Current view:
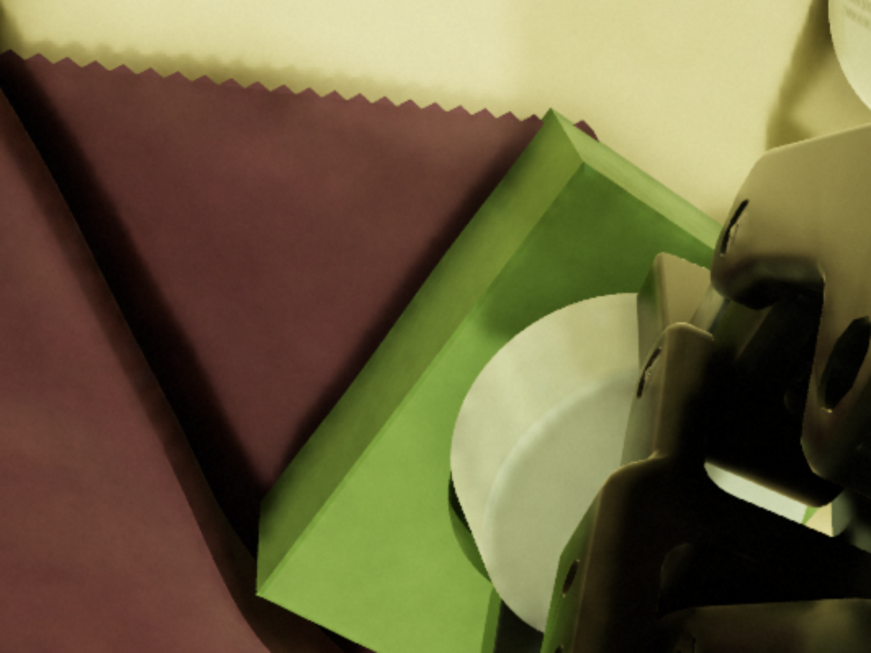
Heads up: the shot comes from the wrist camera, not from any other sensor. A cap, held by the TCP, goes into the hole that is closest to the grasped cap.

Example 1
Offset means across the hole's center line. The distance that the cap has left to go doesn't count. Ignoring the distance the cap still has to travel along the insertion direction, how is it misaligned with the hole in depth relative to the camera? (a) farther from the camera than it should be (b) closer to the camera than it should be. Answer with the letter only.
b
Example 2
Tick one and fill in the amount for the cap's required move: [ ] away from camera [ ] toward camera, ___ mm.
Away from camera, 23 mm
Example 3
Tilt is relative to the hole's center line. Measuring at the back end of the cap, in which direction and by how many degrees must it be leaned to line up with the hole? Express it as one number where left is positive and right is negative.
+5°
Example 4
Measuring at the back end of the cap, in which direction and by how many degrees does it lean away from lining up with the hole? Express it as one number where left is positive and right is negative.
-5°
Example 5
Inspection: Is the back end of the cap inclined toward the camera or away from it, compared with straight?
The back end is inclined 5° away from the camera.
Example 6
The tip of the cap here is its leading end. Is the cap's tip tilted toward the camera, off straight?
Yes.
